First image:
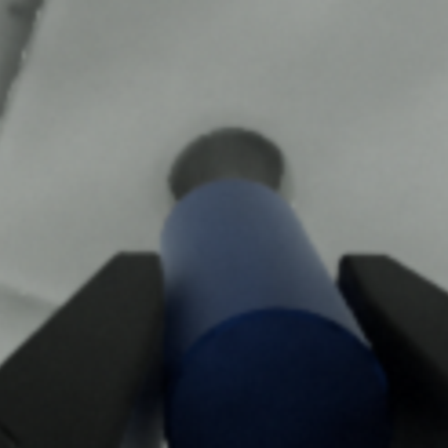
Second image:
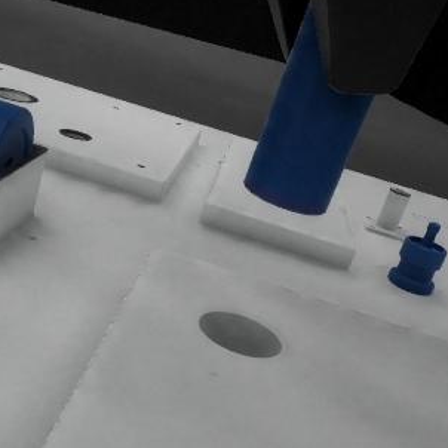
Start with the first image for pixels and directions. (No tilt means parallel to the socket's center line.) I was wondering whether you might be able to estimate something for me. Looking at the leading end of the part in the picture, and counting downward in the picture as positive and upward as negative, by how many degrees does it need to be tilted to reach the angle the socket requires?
-2°

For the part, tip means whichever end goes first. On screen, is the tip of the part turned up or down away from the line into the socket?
down

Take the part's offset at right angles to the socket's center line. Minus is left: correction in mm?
1.7 mm
